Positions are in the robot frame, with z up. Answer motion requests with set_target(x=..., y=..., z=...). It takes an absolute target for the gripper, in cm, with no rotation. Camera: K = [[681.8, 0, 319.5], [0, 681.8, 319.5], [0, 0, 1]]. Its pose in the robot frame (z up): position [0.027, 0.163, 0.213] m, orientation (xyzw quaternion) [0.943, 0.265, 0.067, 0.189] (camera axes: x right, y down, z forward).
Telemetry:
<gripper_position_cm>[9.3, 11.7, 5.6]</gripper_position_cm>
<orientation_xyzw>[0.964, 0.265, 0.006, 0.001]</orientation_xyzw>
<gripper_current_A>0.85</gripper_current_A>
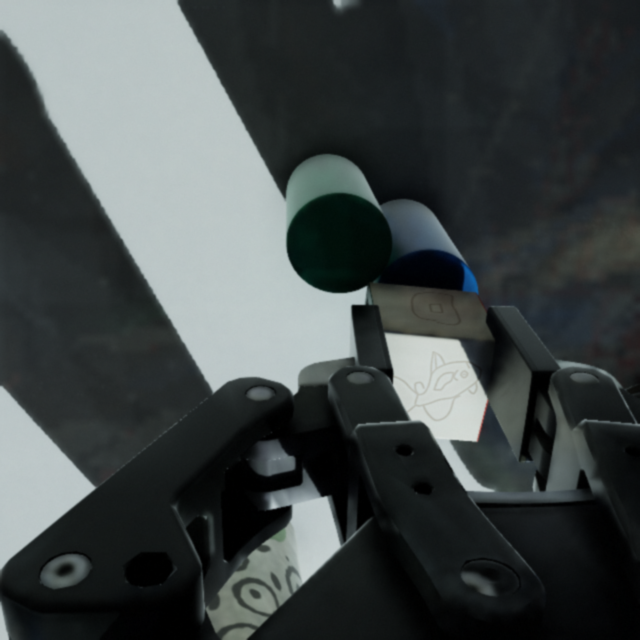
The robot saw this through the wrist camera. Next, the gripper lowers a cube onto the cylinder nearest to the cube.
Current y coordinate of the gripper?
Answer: 11.7 cm
